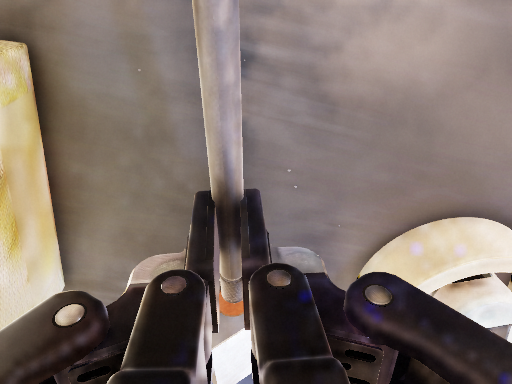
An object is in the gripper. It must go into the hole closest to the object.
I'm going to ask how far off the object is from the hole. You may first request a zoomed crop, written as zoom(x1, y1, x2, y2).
zoom(200, 230, 300, 330)
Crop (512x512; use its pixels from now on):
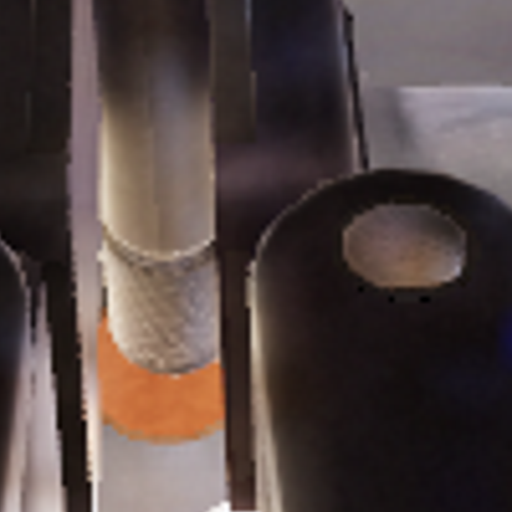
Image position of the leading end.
x=173, y=329
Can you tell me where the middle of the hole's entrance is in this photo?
x=170, y=361
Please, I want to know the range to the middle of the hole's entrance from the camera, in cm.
15.1 cm
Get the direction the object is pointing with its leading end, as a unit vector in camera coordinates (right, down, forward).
[-0.01, 0.74, 0.67]
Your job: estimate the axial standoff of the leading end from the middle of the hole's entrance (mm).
4.6 mm
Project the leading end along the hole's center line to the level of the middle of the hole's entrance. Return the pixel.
x=176, y=363
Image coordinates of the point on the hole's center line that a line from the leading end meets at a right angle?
x=167, y=326
